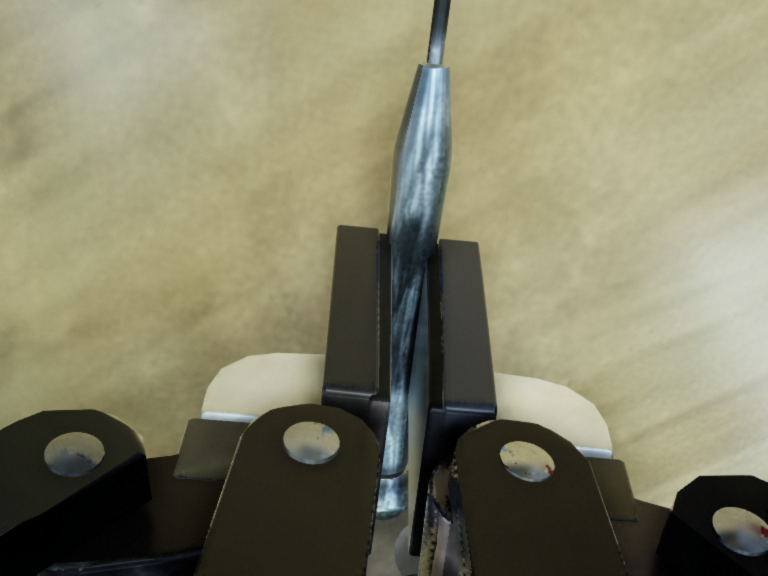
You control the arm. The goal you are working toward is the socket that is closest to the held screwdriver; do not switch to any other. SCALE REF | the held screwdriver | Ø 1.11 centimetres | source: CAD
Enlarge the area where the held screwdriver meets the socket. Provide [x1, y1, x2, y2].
[180, 146, 610, 576]
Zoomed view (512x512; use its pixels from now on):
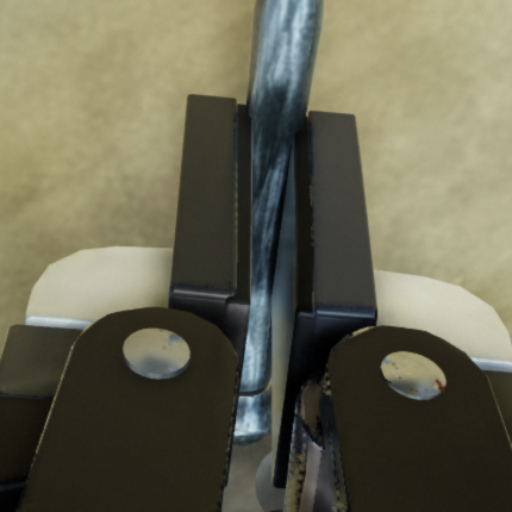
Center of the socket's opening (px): (305, 486)
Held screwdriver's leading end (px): (235, 425)
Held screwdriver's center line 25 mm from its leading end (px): (257, 255)
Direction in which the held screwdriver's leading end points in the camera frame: [-0.10, 0.90, 0.43]
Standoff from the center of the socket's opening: 3.1 mm
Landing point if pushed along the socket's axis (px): (233, 438)
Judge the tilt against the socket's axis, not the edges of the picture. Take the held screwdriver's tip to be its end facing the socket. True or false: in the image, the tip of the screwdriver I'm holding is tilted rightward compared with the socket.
True
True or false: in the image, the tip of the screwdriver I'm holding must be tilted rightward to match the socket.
False
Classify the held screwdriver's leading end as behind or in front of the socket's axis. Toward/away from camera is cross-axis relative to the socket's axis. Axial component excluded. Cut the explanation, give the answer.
Behind
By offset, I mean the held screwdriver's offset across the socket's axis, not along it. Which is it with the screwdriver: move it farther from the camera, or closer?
Move it closer to the camera, 4.3 mm.
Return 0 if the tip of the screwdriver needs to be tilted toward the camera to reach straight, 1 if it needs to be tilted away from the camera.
1
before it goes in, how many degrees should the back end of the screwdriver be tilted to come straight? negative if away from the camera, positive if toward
+17.7°
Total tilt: 17.9°
